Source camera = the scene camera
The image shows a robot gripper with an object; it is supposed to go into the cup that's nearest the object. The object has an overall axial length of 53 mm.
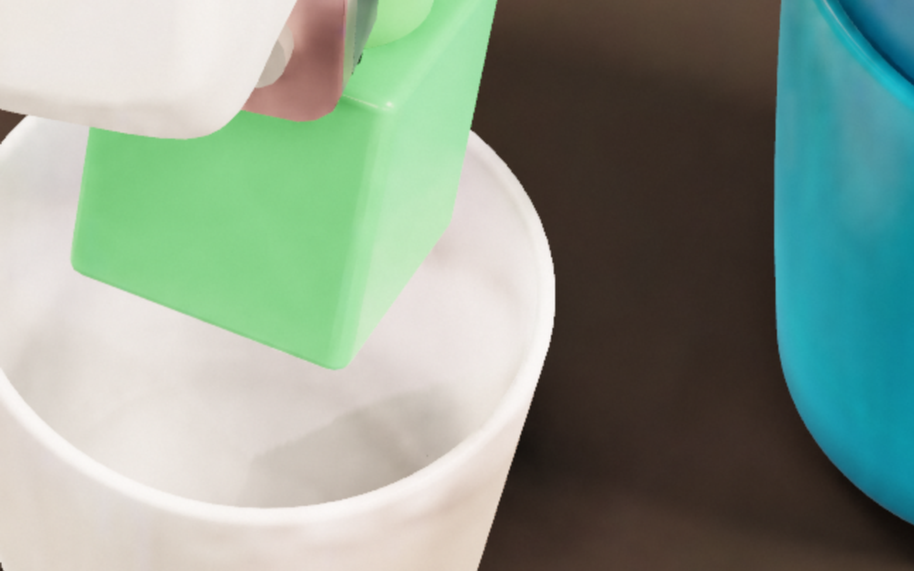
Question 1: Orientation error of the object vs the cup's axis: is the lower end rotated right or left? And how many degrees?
Left, 4.8°
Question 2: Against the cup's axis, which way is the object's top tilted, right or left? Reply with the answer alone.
Right
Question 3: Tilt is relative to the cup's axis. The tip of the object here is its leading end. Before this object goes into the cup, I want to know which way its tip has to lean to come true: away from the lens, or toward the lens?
Away from the lens
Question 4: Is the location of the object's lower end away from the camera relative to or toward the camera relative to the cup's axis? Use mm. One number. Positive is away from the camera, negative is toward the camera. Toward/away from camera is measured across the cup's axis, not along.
-0.2
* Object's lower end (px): (262, 247)
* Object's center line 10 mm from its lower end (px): (275, 172)
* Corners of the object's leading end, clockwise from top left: (186, 119), (455, 222), (342, 381), (61, 273)
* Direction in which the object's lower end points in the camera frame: [-0.21, 0.76, 0.61]
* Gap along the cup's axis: 5.2 mm
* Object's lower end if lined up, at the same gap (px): (259, 245)
